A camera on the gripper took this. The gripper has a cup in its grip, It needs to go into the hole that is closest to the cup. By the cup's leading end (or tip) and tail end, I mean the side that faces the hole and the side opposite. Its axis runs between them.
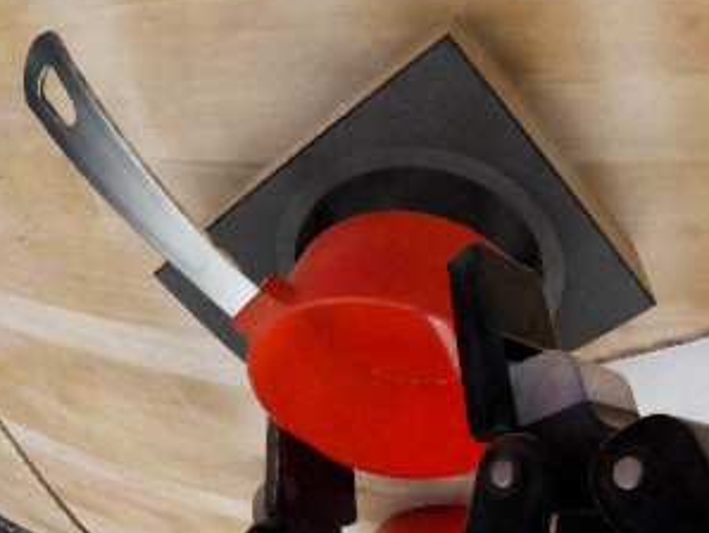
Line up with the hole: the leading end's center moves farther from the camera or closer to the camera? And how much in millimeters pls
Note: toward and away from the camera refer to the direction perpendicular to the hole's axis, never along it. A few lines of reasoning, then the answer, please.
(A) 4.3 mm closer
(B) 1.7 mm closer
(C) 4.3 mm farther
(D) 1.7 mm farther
Leading end at (410, 306), hole at (416, 281)
Gap along the axis ≈ 5.3 mm
Pushed straight in, it lands at (413, 294)
Its miss has a component of 12.9 px farther from the camera
Scale that way ≈ 2.99 px/mm
Offset = 12.9 / 2.99 = 4.3 mm
Final answer: A
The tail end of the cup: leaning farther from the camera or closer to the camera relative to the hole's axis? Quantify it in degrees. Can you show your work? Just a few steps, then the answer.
If it were straight, the cup would be seen about 40° from end-on
It's seen about 43° from end-on
Its tail end leans 43 - 40 = 3° farther from the camera, so its leading end points closer to the camera
Final answer: 3° farther
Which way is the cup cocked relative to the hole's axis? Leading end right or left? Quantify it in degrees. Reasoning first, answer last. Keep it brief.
Leading end at (410, 306)
30 mm back along its center line: (387, 396)
If it were straight, that would be at (391, 392)
The difference has a component of 2.8 px left
At about 4.75 px/mm, that's 2.8 / 4.75 = 0.6 mm
Its tail end leans asin(0.6 / 30) = 1° that way, so its leading end points right
Final answer: 1° right
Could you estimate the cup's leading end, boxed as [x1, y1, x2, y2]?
[299, 208, 528, 382]
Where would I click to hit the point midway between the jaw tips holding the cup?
(387, 321)
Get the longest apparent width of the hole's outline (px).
252
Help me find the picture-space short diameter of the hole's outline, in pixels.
199
